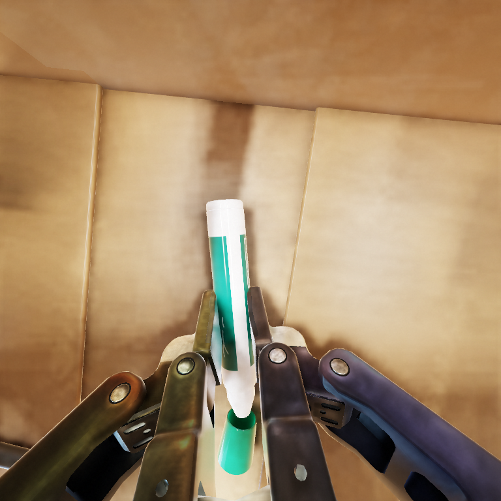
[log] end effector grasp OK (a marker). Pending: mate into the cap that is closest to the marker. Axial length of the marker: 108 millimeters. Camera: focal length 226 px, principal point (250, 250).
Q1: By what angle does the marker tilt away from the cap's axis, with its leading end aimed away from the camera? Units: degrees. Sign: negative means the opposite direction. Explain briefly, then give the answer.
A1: If it were straight, the marker would be seen about 50° from end-on
It's seen about 49° from end-on
Its tail end leans 50 - 49 = 1° towards the camera, so its leading end points away from the camera
=> +1
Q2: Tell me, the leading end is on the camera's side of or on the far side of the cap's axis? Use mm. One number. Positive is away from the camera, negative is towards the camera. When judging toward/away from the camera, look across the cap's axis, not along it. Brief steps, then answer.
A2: Leading end at (242, 411), cap at (241, 417)
Gap along the axis ≈ 4.8 mm
Pushed straight in, it lands at (241, 420)
Its miss has a component of 2.6 px towards the camera
Scale that way ≈ 1.55 px/mm
Offset = 2.6 / 1.55 = 1.7 mm
=> -1.7
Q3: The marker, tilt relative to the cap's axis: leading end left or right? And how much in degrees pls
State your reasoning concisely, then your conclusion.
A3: Leading end at (242, 411)
50 mm back along its center line: (234, 319)
If it were straight, that would be at (258, 320)
The difference has a component of 23.3 px left
At about 1.99 px/mm, that's 23.3 / 1.99 = 11.7 mm
Its tail end leans asin(11.7 / 50) = 14° that way, so its leading end points right
=> 14 degrees right
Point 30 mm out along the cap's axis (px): (250, 364)
